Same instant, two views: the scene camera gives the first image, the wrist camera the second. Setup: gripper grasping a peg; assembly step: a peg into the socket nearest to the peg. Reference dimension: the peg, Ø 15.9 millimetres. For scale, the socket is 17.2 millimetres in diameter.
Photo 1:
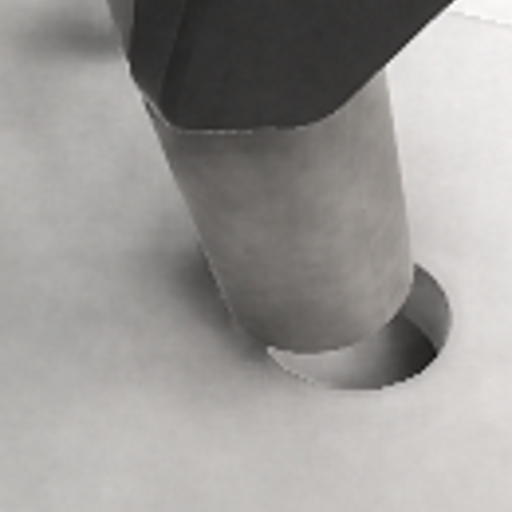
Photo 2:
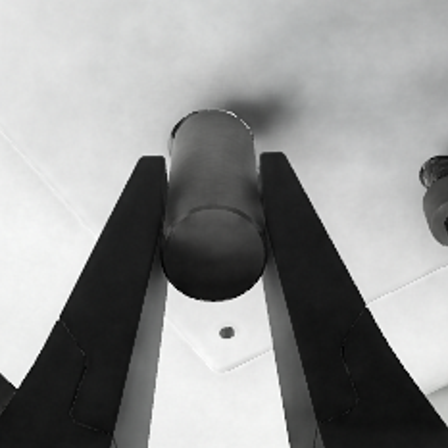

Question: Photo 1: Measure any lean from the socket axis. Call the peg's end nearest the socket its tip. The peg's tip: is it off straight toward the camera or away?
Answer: Away, by 8.0°.
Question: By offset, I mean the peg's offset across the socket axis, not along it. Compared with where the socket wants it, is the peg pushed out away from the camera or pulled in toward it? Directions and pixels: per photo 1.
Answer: Pulled in
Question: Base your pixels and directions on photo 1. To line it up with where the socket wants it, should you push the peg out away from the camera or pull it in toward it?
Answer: Push out
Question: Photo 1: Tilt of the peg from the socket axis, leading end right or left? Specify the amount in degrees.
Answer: right, 9.5°
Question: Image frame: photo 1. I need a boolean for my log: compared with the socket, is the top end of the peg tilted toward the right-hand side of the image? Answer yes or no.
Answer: no
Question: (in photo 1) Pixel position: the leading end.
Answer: (318, 274)
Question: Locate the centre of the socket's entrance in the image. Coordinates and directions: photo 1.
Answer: (353, 311)
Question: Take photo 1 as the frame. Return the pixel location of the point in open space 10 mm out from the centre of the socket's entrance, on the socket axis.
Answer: (356, 230)
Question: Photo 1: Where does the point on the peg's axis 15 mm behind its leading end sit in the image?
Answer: (283, 149)
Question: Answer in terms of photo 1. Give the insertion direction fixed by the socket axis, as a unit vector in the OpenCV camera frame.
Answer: [-0.09, 0.78, 0.62]
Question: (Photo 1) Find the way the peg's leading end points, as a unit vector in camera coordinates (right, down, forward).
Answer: [0.07, 0.68, 0.73]
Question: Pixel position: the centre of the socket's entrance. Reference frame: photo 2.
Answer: (211, 146)
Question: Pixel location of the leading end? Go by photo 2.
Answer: (213, 148)
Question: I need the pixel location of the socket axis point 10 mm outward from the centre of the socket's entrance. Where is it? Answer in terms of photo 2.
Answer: (212, 172)
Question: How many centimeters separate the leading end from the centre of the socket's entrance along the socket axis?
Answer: 0.66 cm
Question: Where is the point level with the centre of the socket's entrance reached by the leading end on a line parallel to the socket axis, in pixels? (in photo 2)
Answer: (212, 131)
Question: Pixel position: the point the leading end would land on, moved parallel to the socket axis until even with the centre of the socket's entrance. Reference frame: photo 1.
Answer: (318, 326)
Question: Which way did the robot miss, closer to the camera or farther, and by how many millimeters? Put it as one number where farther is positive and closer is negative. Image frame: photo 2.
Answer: -3.6 mm
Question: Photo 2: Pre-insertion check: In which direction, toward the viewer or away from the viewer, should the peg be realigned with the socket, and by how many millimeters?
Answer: Away from the viewer, 3.6 mm
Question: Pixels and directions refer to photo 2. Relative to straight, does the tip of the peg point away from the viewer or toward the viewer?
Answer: away
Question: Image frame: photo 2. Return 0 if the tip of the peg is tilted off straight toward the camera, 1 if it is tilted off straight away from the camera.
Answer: 1
